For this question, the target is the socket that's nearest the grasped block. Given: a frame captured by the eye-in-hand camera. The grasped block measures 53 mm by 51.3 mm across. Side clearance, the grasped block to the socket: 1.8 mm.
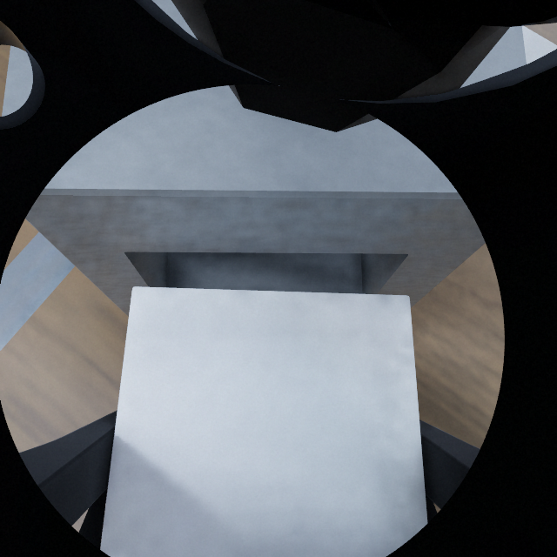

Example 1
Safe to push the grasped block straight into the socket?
Not yet. Swing the grasped block's back end 9 degrees to the far side, pivoting on its leading end. Shift the grasped block 5.2 mm to the far side. Then push it straight in.
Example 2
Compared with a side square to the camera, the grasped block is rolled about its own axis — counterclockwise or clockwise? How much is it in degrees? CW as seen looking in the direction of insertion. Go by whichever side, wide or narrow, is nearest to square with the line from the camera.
Clockwise, 1 degree
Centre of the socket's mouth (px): (265, 286)
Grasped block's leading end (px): (267, 332)
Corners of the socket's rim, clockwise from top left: (123, 251), (409, 253), (363, 310), (164, 309)
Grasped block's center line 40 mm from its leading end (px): (263, 520)
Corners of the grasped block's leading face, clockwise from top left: (131, 283), (410, 292), (363, 366), (164, 361)
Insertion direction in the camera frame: [0.00, -0.97, 0.26]
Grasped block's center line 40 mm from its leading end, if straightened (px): (267, 519)
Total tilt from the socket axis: 10 degrees
